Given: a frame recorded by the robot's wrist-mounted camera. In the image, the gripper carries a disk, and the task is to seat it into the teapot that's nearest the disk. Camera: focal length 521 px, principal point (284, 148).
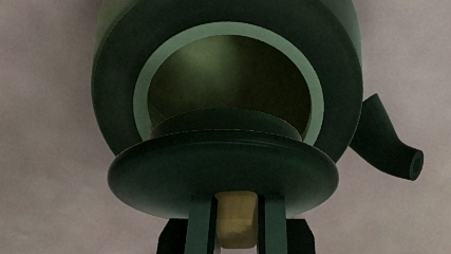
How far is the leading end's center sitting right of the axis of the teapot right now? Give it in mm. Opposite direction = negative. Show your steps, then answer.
Leading end at (226, 145), teapot at (230, 114)
Gap along the axis ≈ 19.0 mm
Pushed straight in, it lands at (227, 112)
Its miss has a component of 2.7 px left
Scale that way ≈ 3.28 px/mm
Offset = 2.7 / 3.28 = 0.8 mm
So: -0.8
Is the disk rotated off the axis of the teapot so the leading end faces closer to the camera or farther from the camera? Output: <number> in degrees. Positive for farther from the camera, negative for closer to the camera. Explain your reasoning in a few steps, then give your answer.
Leading end at (226, 145)
20 mm back along its center line: (225, 215)
If it were straight, that would be at (224, 189)
The difference has a component of 33.0 px farther from the camera
At about 3.13 px/mm, that's 33.0 / 3.13 = 10.5 mm
Its back end leans asin(10.5 / 20) = 32° that way, so its leading end points closer to the camera
So: -32
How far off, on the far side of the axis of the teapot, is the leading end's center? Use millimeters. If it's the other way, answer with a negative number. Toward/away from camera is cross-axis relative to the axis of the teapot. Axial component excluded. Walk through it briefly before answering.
Leading end at (226, 145), teapot at (230, 114)
Gap along the axis ≈ 19.0 mm
Pushed straight in, it lands at (227, 112)
Its miss has a component of 1.7 px closer to the camera
Scale that way ≈ 2.87 px/mm
Offset = 1.7 / 2.87 = 0.6 mm
So: -0.6
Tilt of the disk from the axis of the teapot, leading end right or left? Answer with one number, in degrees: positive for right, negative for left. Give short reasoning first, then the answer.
Leading end at (226, 145)
20 mm back along its center line: (225, 215)
If it were straight, that would be at (224, 189)
The difference has a component of 1.5 px right
At about 4.0 px/mm, that's 1.5 / 4.0 = 0.4 mm
Its back end leans asin(0.4 / 20) = 1° that way, so its leading end points left
So: -1
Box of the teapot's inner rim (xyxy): [145, 35, 311, 180]
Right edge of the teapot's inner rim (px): (312, 117)
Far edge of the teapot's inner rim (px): (227, 181)
